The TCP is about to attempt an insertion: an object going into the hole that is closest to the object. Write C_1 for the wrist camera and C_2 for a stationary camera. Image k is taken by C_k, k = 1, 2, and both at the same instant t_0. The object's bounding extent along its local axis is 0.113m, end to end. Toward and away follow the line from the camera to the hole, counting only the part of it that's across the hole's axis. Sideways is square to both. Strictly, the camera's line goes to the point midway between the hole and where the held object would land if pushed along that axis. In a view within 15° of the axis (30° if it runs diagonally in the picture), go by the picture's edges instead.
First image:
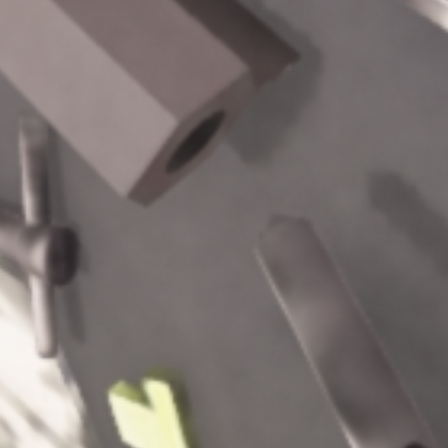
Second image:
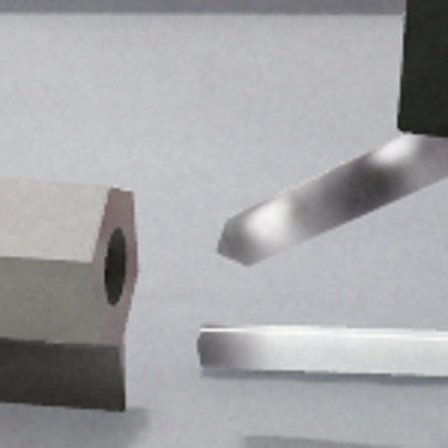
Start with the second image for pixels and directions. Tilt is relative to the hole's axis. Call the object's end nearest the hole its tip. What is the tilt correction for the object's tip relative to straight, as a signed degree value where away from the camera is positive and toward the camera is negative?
-5°
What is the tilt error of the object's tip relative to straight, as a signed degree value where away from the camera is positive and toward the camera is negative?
+5°
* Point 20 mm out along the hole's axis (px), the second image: [251, 276]
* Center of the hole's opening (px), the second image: [115, 266]
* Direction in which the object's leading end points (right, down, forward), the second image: [-0.86, 0.41, 0.31]
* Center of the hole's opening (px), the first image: [195, 142]
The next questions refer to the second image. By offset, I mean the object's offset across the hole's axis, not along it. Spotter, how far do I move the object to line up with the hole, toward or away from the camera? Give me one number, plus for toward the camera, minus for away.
+1.7 mm
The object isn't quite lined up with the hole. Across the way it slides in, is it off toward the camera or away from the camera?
away
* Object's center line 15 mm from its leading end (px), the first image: [326, 316]
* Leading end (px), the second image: [217, 251]
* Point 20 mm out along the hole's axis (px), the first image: [306, 246]
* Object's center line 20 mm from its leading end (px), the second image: [341, 194]
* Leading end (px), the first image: [272, 215]
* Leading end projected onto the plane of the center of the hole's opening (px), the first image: [190, 138]
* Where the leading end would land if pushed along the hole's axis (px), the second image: [120, 245]
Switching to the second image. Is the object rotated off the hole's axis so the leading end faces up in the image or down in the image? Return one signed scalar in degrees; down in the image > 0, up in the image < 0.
+27
